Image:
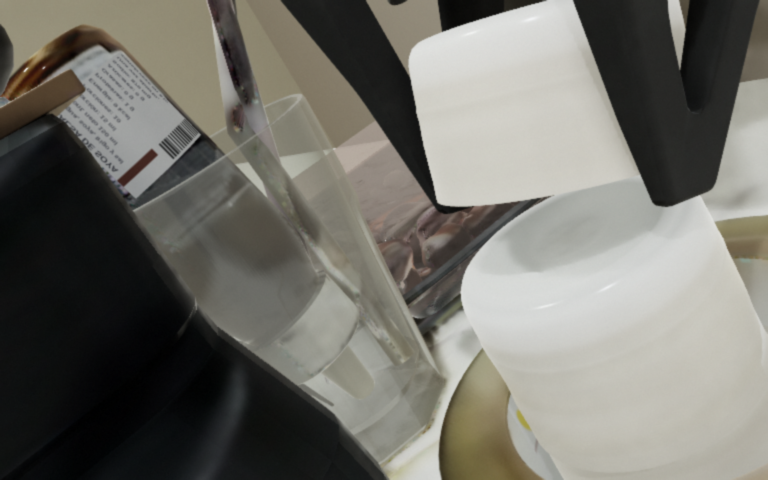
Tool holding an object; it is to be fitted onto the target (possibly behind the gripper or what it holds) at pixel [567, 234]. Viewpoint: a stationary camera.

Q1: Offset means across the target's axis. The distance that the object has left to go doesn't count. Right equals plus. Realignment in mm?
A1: -5.3 mm
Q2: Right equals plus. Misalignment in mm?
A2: 5.3 mm
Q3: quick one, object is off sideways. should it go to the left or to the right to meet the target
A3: to the left
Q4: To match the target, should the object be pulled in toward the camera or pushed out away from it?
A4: Pulled in
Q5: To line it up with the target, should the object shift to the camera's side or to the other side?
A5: the camera's side
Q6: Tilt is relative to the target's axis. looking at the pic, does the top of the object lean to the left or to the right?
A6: right
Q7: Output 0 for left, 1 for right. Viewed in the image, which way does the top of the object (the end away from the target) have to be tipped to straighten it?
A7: 0
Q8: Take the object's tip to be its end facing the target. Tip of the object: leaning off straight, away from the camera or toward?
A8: Toward
